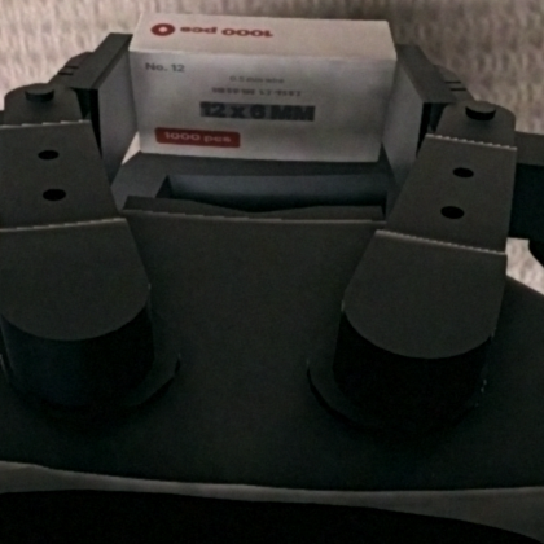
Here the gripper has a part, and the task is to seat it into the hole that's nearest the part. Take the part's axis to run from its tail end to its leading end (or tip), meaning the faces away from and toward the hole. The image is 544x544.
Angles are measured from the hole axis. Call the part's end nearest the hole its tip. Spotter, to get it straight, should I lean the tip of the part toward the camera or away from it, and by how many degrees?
Toward the camera, 10°

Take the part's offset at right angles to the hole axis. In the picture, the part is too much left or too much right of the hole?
Too much right

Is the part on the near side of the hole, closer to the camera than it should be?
No

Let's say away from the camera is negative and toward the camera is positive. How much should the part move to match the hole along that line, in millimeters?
+9.9 mm

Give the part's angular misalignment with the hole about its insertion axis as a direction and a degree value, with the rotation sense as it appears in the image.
anticlockwise 10 deg

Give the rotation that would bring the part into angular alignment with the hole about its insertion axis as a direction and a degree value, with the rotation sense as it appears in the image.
clockwise 10 deg

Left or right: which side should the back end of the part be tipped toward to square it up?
Left

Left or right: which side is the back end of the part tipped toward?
Right

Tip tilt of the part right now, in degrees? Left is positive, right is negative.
+10°
